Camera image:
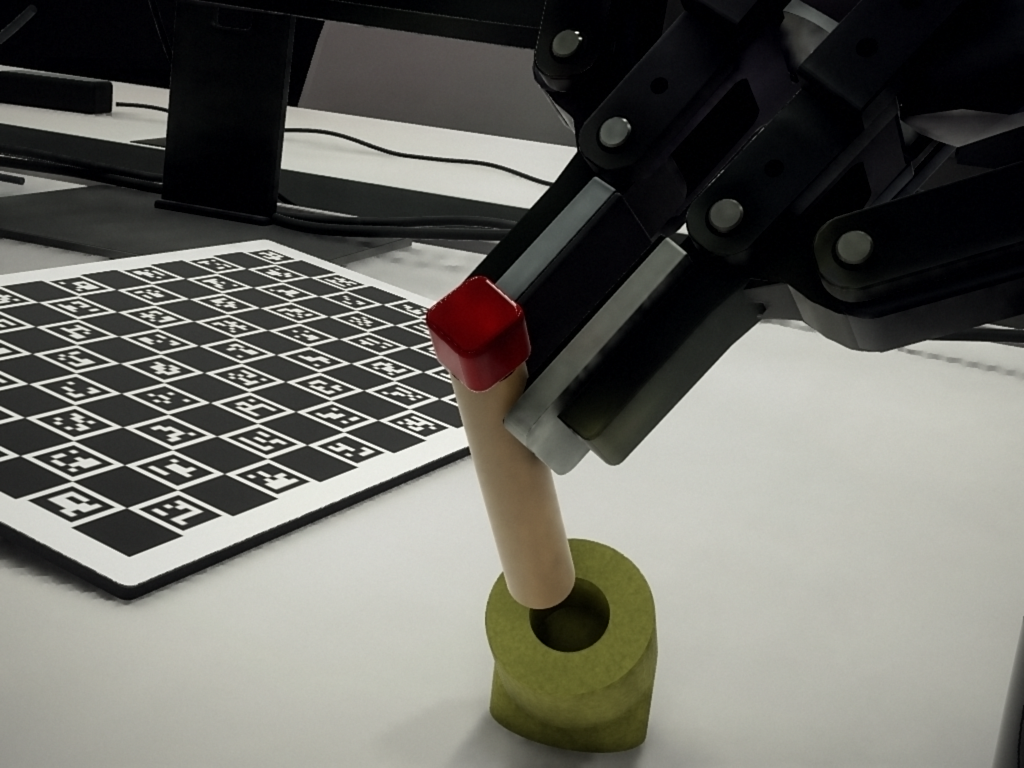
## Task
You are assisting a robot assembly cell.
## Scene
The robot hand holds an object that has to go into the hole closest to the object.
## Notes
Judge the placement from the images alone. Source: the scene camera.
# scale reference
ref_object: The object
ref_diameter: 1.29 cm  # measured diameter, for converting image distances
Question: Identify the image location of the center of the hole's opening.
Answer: [569, 614]

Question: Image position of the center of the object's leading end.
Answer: [540, 576]

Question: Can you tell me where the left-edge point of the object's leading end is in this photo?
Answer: [506, 584]

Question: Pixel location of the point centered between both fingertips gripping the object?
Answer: [498, 422]

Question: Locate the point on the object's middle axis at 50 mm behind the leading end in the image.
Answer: [506, 440]

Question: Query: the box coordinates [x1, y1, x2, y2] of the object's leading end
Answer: [506, 545, 575, 608]

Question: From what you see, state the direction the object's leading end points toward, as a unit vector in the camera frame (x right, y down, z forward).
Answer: [0.13, 0.54, 0.83]

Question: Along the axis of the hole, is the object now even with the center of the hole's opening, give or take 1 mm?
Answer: No

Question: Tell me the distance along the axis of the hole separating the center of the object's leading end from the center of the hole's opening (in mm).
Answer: 23 mm

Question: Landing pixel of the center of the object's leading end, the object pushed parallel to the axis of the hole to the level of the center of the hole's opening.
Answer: [551, 625]

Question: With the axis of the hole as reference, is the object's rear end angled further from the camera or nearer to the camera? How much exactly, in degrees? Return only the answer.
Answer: 0°

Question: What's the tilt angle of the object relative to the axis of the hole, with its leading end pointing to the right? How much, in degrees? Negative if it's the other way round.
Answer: 1

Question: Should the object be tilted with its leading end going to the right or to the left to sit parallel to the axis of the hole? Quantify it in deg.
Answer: Left, 1°

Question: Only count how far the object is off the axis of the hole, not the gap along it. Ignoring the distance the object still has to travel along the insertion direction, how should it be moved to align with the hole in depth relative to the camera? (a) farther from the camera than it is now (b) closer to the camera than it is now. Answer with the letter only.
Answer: a

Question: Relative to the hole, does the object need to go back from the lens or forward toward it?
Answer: Back from the lens, 2 mm.

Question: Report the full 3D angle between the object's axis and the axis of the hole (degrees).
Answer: 1°
